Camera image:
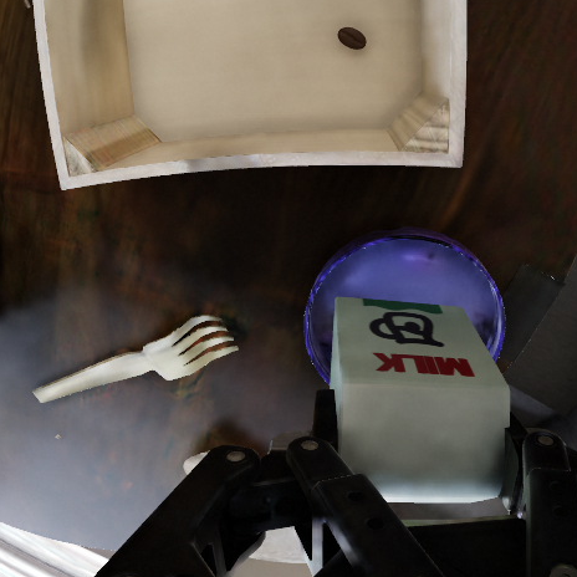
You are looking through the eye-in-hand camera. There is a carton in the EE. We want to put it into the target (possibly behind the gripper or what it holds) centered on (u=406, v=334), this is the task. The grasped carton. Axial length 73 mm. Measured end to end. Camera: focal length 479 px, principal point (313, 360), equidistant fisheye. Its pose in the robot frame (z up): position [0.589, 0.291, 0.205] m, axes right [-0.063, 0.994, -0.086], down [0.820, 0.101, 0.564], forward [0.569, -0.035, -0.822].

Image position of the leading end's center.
(393, 355)

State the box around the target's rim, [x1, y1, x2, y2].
[307, 239, 502, 410]

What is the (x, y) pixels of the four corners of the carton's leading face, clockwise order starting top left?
(335, 295), (466, 305), (441, 407), (326, 401)

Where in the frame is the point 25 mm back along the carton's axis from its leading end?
(401, 392)

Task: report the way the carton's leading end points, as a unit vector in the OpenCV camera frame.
[0.03, -0.54, 0.84]

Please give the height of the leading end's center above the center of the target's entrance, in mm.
25.7

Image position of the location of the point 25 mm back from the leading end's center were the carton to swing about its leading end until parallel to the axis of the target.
(397, 393)

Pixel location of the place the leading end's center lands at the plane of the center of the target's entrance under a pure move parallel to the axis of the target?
(390, 324)

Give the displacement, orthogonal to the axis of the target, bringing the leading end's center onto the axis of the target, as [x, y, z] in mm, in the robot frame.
[4.5, 8.0, 0.0]

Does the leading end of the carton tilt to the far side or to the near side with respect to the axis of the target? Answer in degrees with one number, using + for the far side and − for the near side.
1

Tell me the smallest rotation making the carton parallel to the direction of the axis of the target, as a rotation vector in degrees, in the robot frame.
[3, 2, 0]

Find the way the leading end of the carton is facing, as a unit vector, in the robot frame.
[0.04, -0.06, -1.00]

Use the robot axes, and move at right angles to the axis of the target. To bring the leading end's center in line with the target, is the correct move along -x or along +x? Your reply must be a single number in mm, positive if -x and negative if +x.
-4.5

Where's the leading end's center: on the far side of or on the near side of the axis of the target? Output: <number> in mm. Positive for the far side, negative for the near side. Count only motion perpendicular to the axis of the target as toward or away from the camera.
-6.4

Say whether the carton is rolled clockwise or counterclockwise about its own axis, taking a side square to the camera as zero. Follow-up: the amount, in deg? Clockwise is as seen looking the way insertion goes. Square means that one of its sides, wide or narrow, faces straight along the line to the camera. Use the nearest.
19° clockwise

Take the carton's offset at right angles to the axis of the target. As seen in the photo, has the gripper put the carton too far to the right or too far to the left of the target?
It has put it too far to the left.

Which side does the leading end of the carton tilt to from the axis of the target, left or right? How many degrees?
4° left
